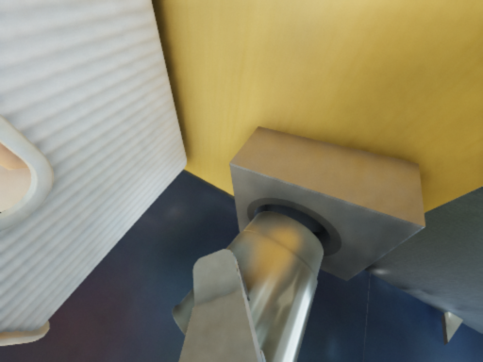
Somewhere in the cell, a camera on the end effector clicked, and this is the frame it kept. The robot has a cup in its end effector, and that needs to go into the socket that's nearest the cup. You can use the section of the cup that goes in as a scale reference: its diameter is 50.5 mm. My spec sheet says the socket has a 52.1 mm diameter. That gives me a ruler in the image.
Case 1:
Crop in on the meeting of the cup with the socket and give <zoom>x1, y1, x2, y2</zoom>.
<zoom>190, 140, 370, 320</zoom>
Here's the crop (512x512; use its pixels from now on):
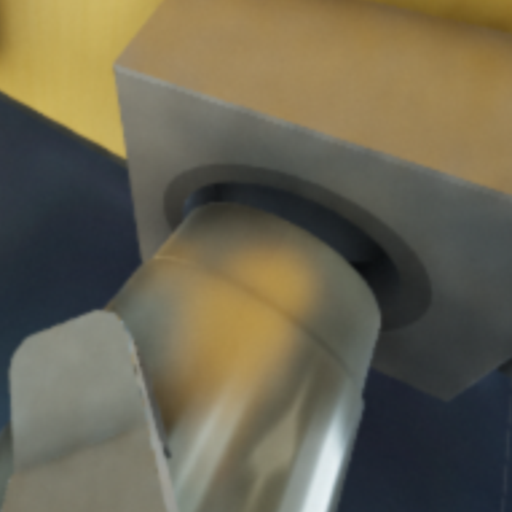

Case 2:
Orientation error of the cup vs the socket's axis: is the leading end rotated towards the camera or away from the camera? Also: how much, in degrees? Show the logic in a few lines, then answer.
If it were straight, the cup would be seen about 63° from end-on
It's seen about 66° from end-on
Its rear end leans 66 - 63 = 3° away from the camera, so its leading end points towards the camera
Answer: 3° towards

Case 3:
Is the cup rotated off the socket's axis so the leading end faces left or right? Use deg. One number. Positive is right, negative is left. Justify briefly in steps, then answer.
Leading end at (277, 267)
30 mm back along its center line: (214, 385)
If it were straight, that would be at (229, 393)
The difference has a component of 17.2 px left
At about 5.17 px/mm, that's 17.2 / 5.17 = 3.3 mm
Its rear end leans asin(3.3 / 30) = 6° that way, so its leading end points right
Answer: +6

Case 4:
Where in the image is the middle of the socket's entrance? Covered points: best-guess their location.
(282, 255)

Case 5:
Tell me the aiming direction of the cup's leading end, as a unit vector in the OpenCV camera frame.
[0.56, -0.67, 0.49]

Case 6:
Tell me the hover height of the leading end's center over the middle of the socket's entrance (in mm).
3.5

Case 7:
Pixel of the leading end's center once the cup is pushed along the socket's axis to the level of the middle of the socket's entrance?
(282, 255)
